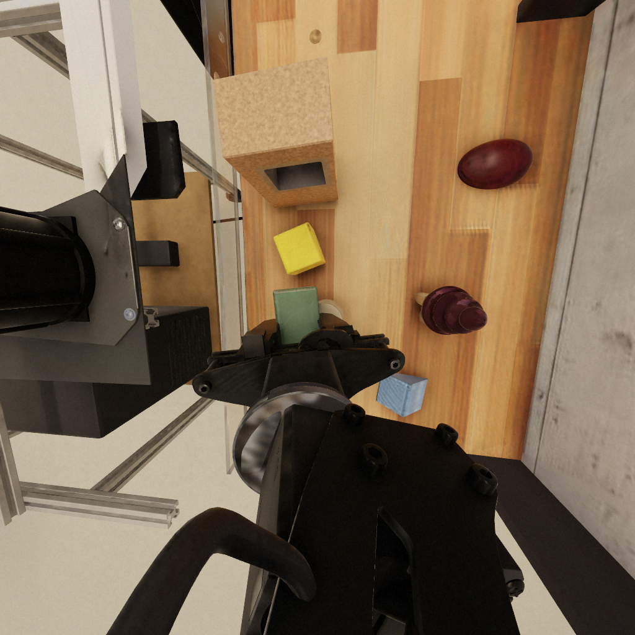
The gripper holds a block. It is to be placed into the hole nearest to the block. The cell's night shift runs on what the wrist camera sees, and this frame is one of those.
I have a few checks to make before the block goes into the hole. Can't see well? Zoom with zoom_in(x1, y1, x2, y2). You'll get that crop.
zoom_in(130, 70, 420, 360)
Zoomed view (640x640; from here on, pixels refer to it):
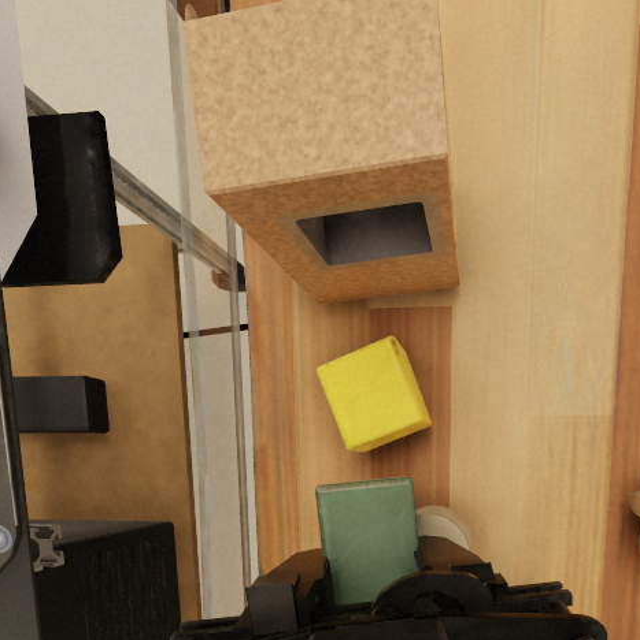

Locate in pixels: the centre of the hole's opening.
(369, 237)

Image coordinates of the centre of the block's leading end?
(365, 480)

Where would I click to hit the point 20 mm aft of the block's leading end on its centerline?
(372, 540)

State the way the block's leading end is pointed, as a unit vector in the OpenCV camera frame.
[-0.09, -0.99, -0.14]

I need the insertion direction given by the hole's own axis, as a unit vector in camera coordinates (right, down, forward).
[-0.08, -0.98, -0.15]

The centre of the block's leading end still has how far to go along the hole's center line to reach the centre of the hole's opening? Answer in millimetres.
66.5 mm

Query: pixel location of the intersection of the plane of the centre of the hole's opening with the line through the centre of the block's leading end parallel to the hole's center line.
(344, 262)

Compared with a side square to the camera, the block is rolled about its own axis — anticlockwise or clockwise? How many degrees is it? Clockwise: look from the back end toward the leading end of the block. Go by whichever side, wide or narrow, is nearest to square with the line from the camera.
3° anticlockwise

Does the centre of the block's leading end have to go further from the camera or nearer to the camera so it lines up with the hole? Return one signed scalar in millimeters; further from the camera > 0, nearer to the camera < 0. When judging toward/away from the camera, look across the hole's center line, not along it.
-17.0

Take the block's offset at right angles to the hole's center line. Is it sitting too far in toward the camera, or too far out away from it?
Too far out away from it

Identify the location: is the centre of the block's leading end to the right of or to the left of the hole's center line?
left

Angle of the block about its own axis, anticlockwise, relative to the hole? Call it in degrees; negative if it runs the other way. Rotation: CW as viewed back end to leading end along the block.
-9

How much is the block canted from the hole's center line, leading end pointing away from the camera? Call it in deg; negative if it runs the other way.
1

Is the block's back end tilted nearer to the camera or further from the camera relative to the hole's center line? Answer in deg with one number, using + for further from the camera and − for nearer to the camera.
-1
